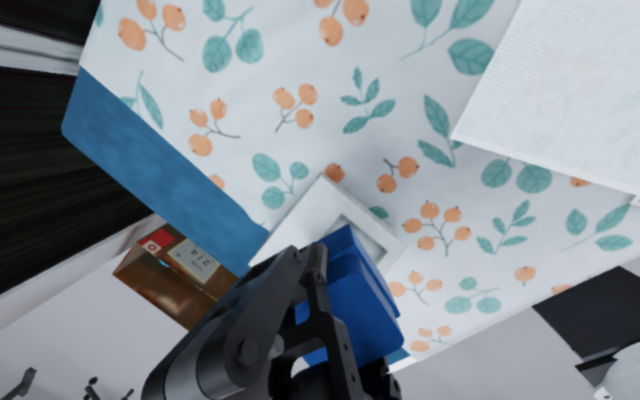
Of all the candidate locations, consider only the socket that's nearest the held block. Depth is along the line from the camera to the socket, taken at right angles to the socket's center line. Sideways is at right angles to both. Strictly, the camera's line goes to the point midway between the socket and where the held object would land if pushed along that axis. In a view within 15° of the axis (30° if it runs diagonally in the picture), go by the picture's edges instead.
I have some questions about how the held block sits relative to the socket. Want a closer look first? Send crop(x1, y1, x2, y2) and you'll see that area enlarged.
crop(230, 160, 450, 380)
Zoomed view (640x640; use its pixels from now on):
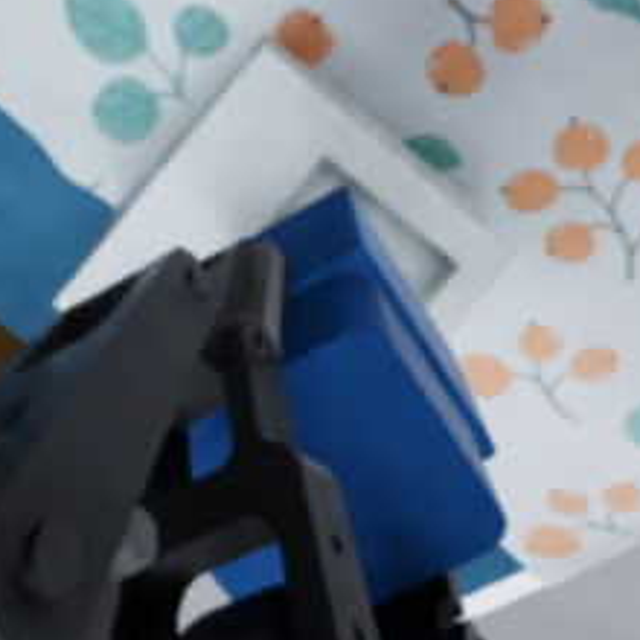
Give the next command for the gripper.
Tilt the held block's back end 9 degrees right and 8 degrees towards the camera, pivoting on its leading end. Roll it 18 degrees counterclockwise, as seen from its back end. Shift the held block 14 mm right and 7 mm away from the camera. Then guide it straight in.
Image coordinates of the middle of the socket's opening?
[335, 280]
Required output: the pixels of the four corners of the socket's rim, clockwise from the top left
[323, 153], [460, 265], [346, 404], [206, 296]
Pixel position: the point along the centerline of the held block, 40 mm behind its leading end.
[313, 426]
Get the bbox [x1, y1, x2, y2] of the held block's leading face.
[153, 181, 455, 448]
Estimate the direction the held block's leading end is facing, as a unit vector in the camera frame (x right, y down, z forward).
[0.03, -0.26, 0.97]
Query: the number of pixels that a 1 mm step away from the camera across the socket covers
2.8
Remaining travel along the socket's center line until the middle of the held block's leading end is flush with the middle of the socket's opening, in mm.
Unclear from this far: roughly 33 to 56 mm. A closer look would help.
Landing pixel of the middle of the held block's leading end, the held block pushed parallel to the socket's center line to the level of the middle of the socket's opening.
[290, 278]
